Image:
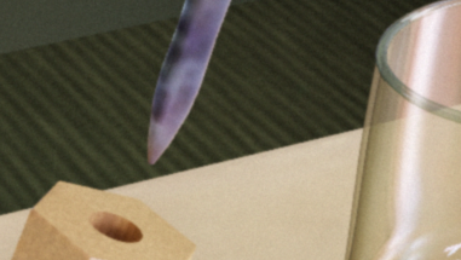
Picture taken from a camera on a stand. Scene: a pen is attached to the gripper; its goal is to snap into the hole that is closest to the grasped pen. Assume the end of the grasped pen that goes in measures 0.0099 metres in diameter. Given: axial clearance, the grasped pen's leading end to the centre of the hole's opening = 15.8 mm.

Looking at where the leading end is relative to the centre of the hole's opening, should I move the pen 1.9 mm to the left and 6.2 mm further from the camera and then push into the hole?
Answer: Not yet. That move goes the wrong way. Tilt the pen's back end 3° to the right and 7° further from the camera, pivoting on its leading end. Move the pen 1.9 mm to the left and 6.2 mm nearer to the camera. Then guide it straight in.
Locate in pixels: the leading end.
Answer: (150, 162)
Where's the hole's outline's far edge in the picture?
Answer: (120, 215)
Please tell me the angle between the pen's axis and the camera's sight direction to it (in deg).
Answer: 61
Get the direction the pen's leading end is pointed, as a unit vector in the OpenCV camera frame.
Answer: [-0.28, 0.83, 0.48]
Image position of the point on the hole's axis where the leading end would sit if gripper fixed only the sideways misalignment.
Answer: (139, 169)
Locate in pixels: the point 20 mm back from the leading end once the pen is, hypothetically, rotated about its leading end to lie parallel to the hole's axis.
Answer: (181, 88)
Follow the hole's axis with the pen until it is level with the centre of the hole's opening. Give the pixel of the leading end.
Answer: (127, 220)
